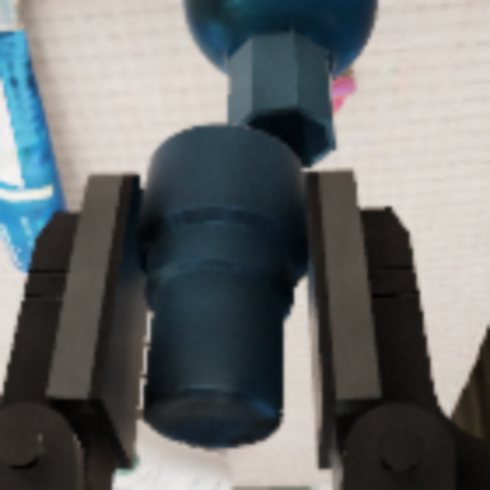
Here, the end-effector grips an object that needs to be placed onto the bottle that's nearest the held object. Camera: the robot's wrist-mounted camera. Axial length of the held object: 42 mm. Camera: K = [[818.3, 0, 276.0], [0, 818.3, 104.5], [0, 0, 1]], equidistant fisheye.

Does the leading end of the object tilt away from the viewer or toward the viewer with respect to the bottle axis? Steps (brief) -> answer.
Leading end at (227, 176)
30 mm back along its center line: (222, 345)
If it were straight, that would be at (222, 358)
The difference has a component of 11.1 px toward the viewer
At about 2.9 px/mm, that's 11.1 / 2.9 = 3.8 mm
Its tail end leans asin(3.8 / 30) = 7° that way, so its leading end points away from the viewer
Answer: away
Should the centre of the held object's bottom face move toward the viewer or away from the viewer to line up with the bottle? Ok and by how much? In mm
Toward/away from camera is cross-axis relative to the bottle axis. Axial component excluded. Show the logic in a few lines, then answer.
Leading end at (227, 176), bottle at (282, 141)
Gap along the axis ≈ 11.7 mm
Pushed straight on, it lands at (228, 118)
Its miss has a component of 23.0 px toward the viewer
Scale that way ≈ 3.74 px/mm
Offset = 23.0 / 3.74 = 6.1 mm
Answer: away, 6.1 mm
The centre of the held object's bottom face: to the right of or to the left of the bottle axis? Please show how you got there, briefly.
Leading end at (227, 176), bottle at (282, 141)
Gap along the axis ≈ 11.7 mm
Pushed straight on, it lands at (228, 118)
Its miss has a component of 54.2 px to the left
Scale that way ≈ 6.03 px/mm
Offset = 54.2 / 6.03 = 9.0 mm
Answer: left
